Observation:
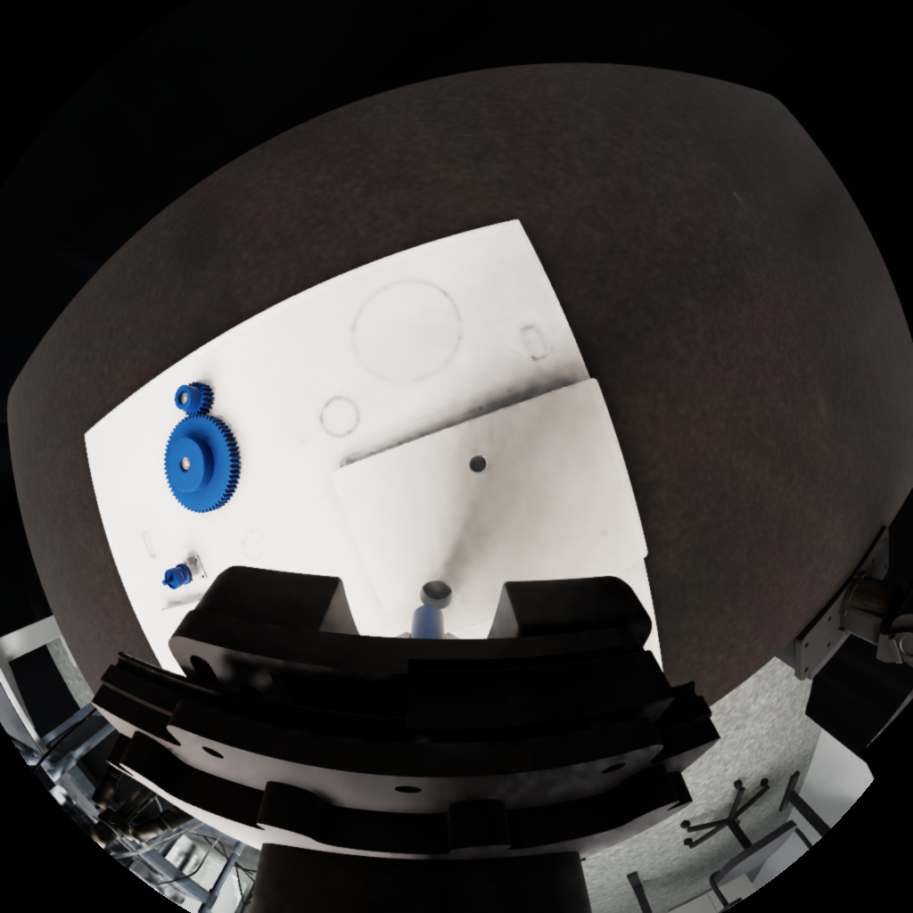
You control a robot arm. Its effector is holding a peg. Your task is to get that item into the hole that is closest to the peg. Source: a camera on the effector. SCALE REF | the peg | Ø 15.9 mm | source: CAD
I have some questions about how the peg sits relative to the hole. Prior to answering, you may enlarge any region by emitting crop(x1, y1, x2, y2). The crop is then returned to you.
crop(400, 560, 500, 660)
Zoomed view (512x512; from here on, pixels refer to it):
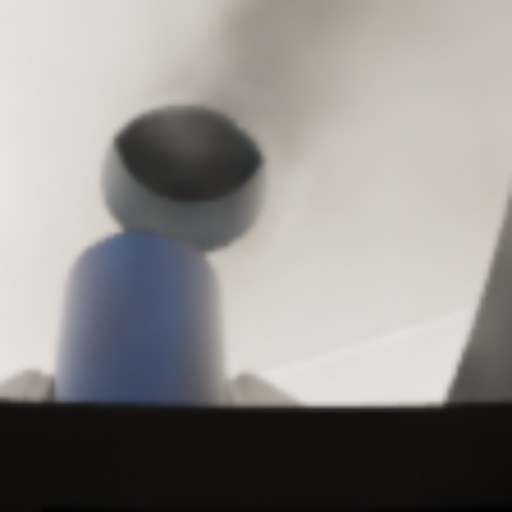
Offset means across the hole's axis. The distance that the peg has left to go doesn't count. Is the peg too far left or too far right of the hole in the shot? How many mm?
Left, 2 mm
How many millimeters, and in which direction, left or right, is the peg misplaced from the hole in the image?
2 mm, left
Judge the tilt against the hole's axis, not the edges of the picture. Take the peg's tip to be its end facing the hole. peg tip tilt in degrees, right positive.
-3
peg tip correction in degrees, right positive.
3
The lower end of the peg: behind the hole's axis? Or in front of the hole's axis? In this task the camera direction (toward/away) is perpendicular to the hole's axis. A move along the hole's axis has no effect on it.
behind
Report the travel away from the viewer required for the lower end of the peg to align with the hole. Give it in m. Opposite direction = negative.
-0.008
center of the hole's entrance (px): (183, 181)
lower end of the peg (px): (142, 299)
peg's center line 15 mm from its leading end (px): (140, 367)
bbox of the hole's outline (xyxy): [101, 105, 267, 255]
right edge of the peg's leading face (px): (222, 309)
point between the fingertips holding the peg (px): (130, 410)
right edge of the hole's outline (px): (266, 194)
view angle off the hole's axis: 23°
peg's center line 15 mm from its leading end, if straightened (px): (130, 369)
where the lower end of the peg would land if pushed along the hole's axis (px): (151, 248)
